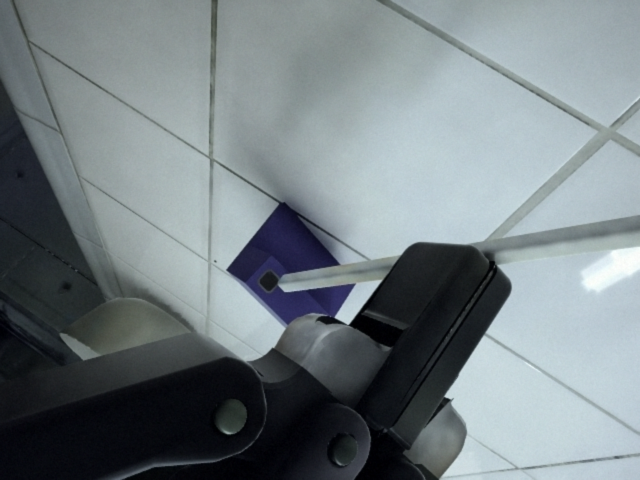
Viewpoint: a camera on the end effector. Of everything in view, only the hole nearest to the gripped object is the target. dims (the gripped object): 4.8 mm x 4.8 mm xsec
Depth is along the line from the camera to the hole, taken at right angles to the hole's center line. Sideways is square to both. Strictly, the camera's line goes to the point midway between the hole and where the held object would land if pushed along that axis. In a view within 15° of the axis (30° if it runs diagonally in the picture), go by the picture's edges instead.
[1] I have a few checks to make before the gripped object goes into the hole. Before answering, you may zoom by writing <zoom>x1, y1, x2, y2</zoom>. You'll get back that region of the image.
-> <zoom>230, 220, 330, 320</zoom>
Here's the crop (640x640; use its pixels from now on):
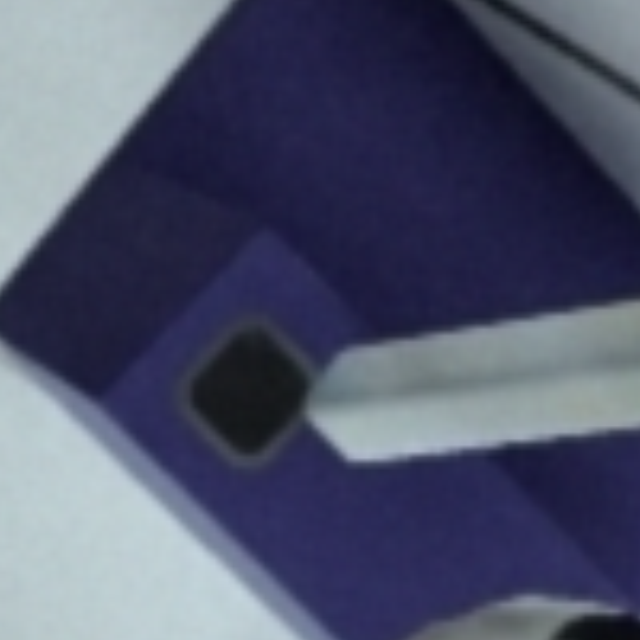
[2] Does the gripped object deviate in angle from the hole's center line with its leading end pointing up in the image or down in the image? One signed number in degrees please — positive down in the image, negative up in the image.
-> +16
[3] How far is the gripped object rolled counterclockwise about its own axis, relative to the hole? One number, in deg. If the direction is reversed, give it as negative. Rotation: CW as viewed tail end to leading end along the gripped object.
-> 0
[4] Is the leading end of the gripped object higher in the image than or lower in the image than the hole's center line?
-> higher
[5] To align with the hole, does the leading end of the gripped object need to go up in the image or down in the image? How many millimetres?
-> 2.1 mm down
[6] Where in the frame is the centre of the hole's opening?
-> [250, 391]
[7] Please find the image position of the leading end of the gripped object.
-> [355, 405]
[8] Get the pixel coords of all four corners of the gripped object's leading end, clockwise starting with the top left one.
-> [350, 339], [412, 402], [359, 471], [296, 408]
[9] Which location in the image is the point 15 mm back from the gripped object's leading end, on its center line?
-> [500, 383]
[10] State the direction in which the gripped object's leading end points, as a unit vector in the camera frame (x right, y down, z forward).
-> [-0.52, 0.14, 0.84]
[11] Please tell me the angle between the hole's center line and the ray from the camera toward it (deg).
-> 22
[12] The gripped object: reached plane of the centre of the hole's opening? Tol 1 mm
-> no
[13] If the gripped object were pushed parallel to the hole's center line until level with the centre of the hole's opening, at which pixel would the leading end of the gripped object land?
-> [254, 350]
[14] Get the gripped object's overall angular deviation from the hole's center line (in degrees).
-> 16
